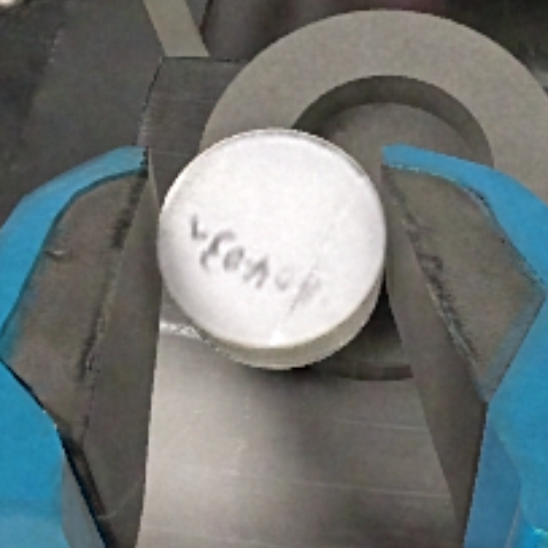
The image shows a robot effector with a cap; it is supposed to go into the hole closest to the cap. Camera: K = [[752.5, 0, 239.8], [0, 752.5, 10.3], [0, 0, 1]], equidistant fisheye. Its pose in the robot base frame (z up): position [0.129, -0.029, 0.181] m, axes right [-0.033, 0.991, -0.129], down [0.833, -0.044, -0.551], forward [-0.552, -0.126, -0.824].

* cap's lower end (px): (278, 265)
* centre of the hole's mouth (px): (387, 171)
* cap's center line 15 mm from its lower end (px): (273, 246)
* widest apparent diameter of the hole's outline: 216 px
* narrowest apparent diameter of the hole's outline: 201 px
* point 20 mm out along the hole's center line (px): (391, 132)
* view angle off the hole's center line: 21°
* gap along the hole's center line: 4.7 mm
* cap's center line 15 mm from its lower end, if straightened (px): (271, 245)
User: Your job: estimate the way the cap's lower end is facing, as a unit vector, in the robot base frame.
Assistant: [-0.02, -0.02, -1.00]
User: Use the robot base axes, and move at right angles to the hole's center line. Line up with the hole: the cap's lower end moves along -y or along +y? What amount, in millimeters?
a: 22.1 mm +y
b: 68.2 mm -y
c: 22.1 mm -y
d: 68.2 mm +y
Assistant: a
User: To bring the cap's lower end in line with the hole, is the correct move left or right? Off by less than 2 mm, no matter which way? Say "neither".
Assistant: right
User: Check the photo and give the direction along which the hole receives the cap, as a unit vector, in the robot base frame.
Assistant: [0.00, 0.00, -1.00]
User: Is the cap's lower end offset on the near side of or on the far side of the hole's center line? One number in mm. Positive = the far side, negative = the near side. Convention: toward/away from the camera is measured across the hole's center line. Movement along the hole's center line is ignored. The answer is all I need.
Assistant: -20.3
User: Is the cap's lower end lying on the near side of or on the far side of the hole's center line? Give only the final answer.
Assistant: near side
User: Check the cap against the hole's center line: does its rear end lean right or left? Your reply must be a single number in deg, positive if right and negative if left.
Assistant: 1
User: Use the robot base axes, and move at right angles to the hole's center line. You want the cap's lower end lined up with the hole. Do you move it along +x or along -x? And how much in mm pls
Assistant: 21.0 mm -x
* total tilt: 2°
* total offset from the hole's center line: 30.5 mm
